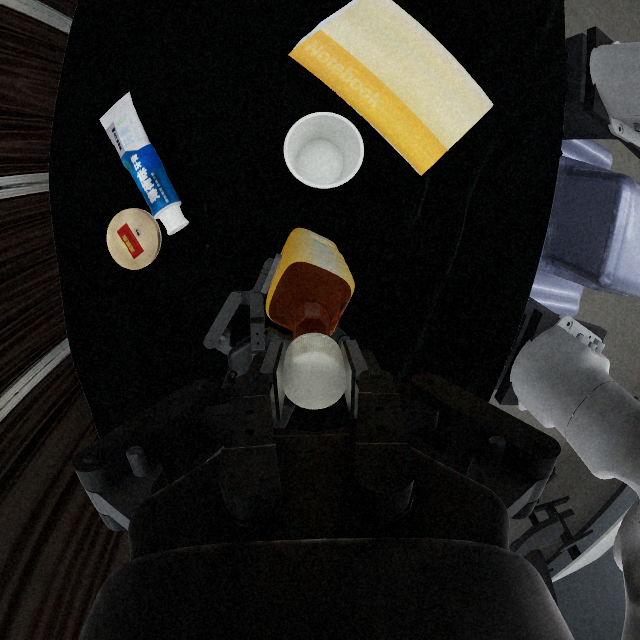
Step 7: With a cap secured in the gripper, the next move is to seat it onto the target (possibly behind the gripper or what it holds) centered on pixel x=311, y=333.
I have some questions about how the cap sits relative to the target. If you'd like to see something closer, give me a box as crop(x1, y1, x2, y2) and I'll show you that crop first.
crop(240, 280, 380, 420)
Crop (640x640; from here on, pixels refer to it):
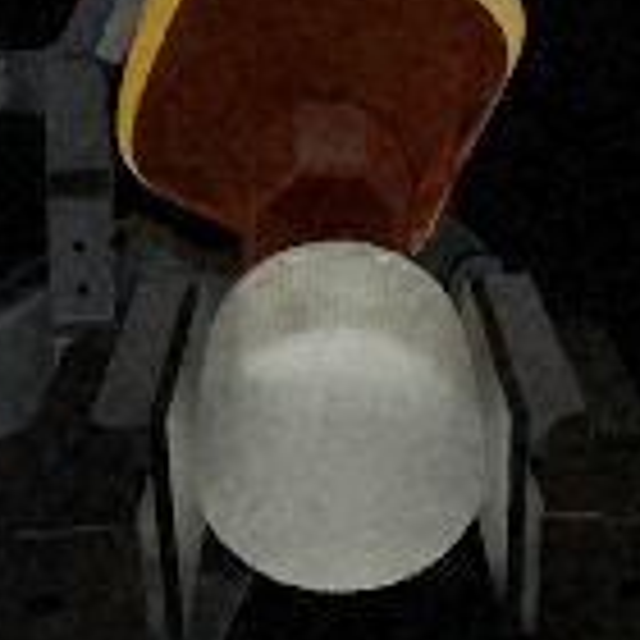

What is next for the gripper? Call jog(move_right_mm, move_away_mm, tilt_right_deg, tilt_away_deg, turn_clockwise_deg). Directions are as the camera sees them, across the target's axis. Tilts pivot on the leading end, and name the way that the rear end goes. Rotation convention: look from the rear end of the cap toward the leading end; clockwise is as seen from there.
jog(-0.2, 0.2, 1, 8, 0)
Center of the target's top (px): x=328, y=243
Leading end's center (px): x=336, y=364
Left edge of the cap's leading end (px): x=206, y=371
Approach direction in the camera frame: [-0.05, -0.41, 0.91]
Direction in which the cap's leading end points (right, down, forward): [-0.03, -0.28, 0.96]
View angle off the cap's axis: 24°
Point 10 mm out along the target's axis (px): x=330, y=279
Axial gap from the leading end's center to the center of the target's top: 0.0302 m
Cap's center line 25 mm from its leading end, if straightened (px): x=345, y=499
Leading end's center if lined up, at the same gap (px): x=335, y=365
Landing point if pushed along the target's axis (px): x=329, y=242
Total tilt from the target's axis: 8°
